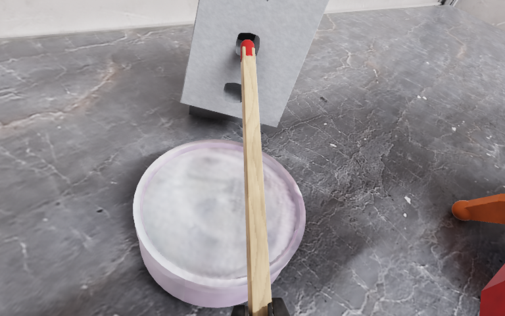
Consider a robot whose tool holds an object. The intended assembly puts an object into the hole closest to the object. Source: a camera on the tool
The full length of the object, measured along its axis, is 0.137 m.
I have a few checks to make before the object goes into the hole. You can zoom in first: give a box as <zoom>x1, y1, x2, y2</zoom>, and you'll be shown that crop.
<zoom>190, 0, 290, 100</zoom>
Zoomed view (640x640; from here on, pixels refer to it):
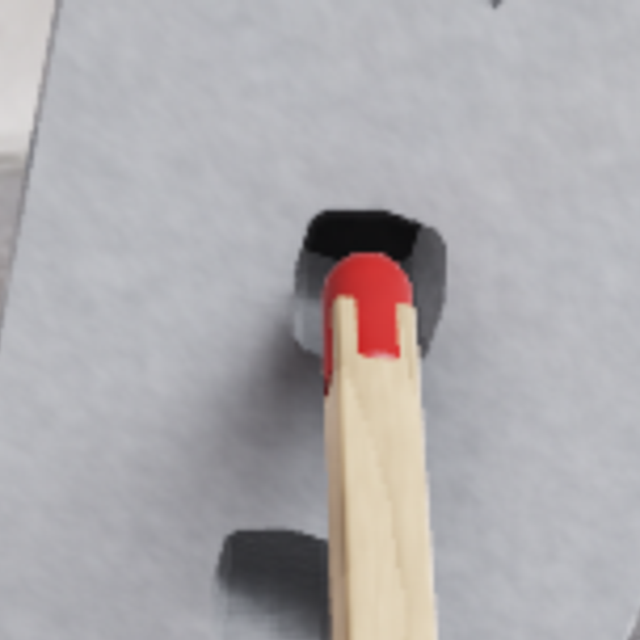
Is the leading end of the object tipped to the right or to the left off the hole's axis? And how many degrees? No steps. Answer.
0°
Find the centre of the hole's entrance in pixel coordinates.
(369, 290)
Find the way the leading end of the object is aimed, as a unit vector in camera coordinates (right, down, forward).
[-0.04, -0.87, 0.50]
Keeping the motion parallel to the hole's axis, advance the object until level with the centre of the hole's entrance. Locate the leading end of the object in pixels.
(365, 265)
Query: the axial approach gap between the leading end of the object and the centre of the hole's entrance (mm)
1.5 mm
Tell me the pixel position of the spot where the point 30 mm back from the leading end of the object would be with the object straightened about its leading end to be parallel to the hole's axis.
(375, 390)
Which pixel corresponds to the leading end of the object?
(365, 270)
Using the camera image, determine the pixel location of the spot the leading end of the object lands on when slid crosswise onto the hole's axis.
(369, 295)
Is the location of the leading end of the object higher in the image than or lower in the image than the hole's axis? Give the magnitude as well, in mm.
Higher, 1.9 mm
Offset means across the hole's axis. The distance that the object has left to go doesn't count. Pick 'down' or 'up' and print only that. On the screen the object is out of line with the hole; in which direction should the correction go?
down
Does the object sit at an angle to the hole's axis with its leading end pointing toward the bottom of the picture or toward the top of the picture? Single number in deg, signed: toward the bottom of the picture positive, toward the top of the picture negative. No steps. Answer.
-24
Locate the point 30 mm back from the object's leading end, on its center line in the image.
(379, 549)
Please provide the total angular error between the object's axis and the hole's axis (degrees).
24°
